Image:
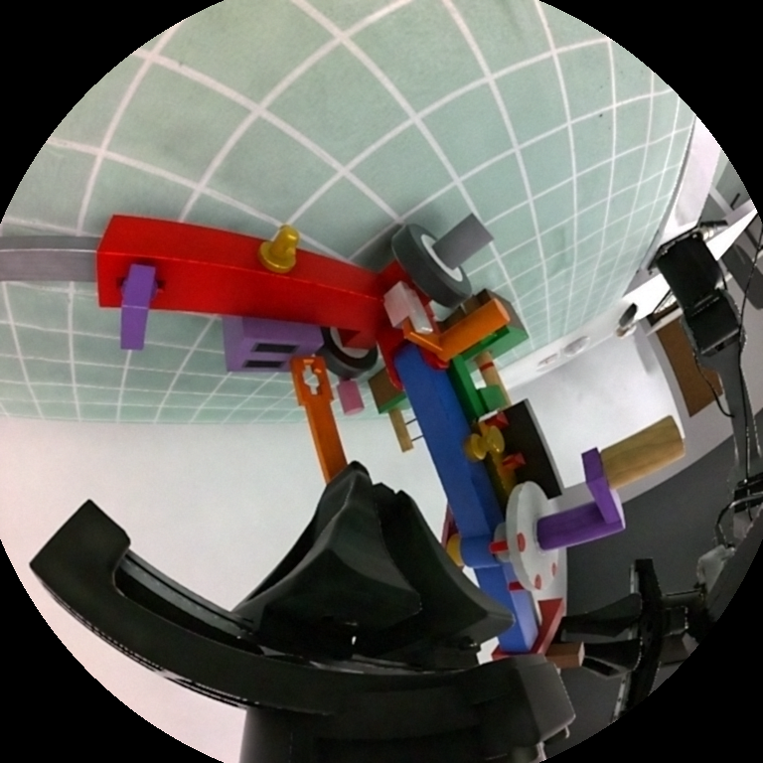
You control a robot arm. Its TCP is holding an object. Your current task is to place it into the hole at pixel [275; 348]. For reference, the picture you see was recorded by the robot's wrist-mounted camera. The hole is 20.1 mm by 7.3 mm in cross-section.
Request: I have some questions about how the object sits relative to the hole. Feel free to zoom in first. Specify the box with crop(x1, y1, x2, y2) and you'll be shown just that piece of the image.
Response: crop(210, 300, 370, 460)
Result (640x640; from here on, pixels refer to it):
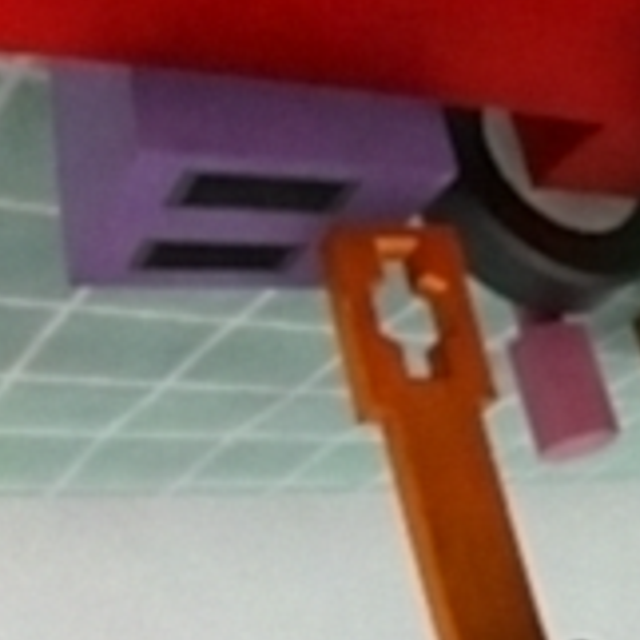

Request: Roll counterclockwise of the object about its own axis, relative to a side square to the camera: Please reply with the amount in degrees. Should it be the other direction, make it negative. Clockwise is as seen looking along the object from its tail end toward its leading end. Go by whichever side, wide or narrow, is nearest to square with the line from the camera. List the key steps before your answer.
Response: Across its leading end, its midline runs from [322, 233] to [445, 235]
Square to the camera, that would run from [319, 250] to [452, 218]
So it's rolled about 30° clockwise
Answer: -30

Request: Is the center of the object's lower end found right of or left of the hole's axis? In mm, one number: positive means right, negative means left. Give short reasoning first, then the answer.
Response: Leading end at [385, 234], hole at [264, 193]
Gap along the axis ≈ 2.9 mm
Pushed straight in, it lands at [381, 215]
Its miss has a component of 109.3 px right
Scale that way ≈ 7.89 px/mm
Offset = 109.3 / 7.89 = 13.9 mm
Answer: 13.9

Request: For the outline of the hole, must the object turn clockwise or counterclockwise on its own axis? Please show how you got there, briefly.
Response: Across its leading end, its midline runs from [322, 233] to [445, 235]
Matched to the hole, that would run from [324, 230] to [443, 237]
So it's rolled about 5° counterclockwise
Answer: Clockwise

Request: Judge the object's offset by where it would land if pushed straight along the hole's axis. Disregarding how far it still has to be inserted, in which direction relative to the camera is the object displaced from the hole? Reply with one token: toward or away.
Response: away

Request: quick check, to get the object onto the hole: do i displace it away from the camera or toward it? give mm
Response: toward the camera, 12.9 mm
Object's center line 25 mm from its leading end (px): [429, 413]
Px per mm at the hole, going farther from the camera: 4.1
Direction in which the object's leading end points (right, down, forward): [-0.31, -0.90, 0.31]
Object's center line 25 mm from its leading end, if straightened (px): [433, 412]
